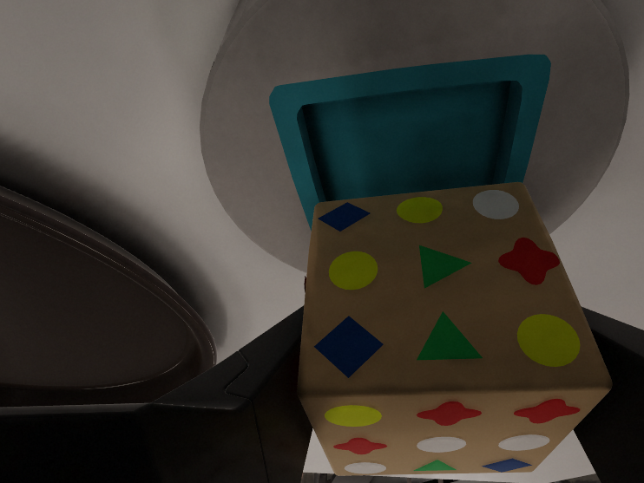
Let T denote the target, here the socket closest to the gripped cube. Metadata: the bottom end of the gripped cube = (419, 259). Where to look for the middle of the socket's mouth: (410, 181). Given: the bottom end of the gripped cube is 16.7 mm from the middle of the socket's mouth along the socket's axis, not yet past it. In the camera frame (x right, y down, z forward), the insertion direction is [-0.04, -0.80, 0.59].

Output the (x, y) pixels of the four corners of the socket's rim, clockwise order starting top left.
(288, 106), (526, 74), (494, 233), (334, 250)
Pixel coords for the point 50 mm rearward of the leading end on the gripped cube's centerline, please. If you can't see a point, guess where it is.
(438, 415)
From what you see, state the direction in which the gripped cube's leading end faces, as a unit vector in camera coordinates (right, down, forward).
[-0.01, -0.75, 0.66]
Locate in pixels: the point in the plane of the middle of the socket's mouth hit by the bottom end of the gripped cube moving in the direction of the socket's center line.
(414, 220)
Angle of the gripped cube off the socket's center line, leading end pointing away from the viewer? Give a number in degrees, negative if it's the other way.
+5
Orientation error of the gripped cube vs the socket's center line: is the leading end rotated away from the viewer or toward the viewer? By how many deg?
away, 5°
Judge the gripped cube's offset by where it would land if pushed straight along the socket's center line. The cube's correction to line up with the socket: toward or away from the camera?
Toward
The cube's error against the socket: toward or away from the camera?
Away
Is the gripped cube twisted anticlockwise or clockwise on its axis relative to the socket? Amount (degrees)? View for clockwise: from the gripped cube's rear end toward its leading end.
0°
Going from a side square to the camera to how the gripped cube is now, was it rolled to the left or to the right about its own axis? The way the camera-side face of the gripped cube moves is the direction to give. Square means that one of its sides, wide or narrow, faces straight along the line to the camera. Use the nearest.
right
